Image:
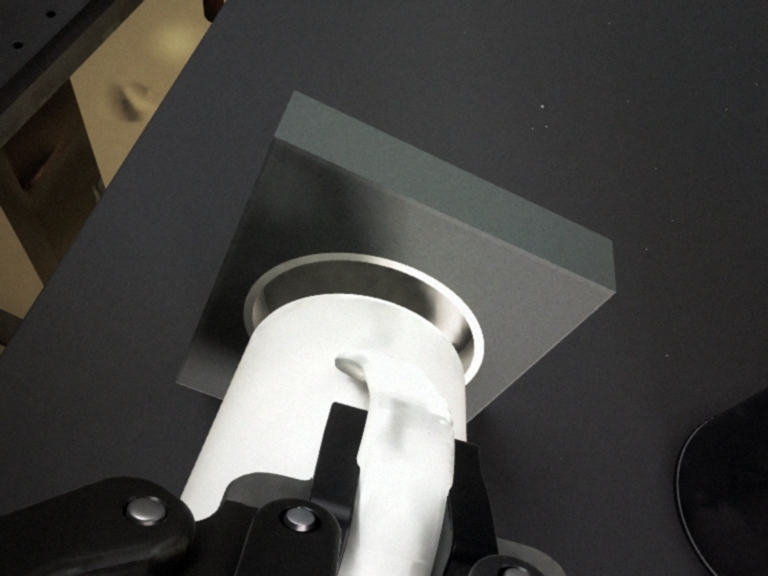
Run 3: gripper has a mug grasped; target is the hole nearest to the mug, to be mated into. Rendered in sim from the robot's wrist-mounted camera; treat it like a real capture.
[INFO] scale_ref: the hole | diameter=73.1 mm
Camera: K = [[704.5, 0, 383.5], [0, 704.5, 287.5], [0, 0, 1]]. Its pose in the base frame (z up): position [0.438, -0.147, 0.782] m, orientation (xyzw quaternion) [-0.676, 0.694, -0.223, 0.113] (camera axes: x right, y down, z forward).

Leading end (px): (356, 368)
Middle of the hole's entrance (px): (362, 339)
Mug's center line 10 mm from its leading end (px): (351, 392)
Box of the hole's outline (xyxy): [252, 260, 474, 402]
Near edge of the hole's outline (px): (379, 264)
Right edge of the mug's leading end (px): (460, 390)
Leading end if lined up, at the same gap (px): (356, 362)
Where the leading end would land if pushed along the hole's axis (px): (361, 346)
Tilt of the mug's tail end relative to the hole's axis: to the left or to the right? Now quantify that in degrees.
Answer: 1 degree right
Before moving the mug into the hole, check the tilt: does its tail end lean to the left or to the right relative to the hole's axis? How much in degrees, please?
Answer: 1 degree right
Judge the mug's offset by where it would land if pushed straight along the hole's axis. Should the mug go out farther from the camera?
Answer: No
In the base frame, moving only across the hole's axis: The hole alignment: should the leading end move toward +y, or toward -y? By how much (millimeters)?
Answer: 0.1 mm +y
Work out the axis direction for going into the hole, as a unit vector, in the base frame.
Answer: [0.94, -0.25, -0.22]
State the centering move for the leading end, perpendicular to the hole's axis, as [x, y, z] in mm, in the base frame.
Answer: [0.8, 0.1, 3.3]
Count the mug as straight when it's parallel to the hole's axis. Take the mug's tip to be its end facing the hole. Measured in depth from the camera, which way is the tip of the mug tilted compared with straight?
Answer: Away from the camera
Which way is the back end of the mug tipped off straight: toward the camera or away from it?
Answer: The back end is tipped toward the camera.
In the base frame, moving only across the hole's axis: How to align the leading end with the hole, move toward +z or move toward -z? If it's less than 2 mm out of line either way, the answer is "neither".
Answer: +z
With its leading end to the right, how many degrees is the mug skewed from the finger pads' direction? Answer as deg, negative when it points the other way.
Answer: -2
